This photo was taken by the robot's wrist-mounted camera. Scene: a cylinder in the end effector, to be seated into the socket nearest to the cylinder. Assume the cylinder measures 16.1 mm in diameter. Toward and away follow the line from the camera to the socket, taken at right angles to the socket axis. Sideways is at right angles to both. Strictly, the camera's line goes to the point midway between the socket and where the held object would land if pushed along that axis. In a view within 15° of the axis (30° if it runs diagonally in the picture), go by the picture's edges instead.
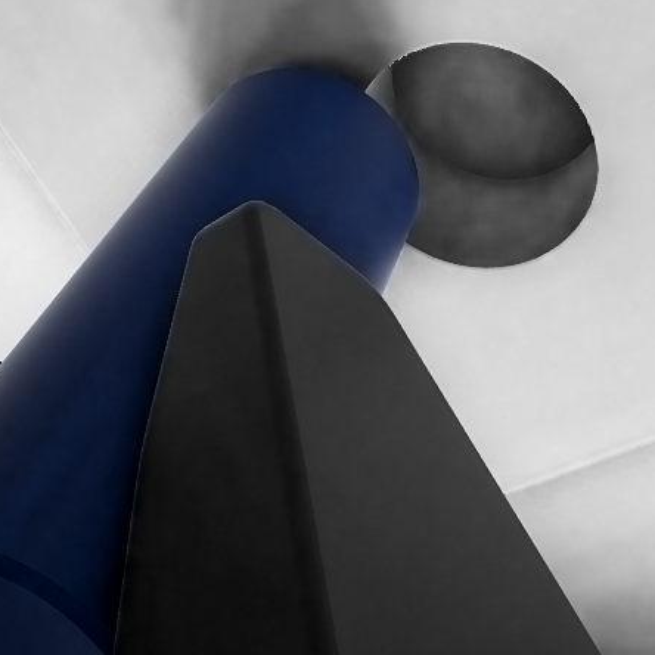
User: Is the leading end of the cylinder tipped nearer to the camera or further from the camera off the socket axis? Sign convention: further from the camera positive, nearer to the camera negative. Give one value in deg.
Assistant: 0
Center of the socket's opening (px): (470, 158)
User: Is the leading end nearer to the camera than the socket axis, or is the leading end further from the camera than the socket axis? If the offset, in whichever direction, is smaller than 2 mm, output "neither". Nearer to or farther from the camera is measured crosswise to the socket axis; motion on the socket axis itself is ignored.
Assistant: Further
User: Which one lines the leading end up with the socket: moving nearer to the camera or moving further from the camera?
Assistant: Nearer
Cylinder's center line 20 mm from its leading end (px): (213, 325)
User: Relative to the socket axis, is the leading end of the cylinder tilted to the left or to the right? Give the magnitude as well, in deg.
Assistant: 0°
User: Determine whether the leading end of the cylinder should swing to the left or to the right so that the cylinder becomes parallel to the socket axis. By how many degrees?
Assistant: 0°
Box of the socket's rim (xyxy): [351, 43, 596, 267]
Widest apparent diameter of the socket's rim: 249 px
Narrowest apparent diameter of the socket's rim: 215 px
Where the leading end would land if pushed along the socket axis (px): (316, 155)
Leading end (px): (305, 173)
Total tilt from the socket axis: 1°
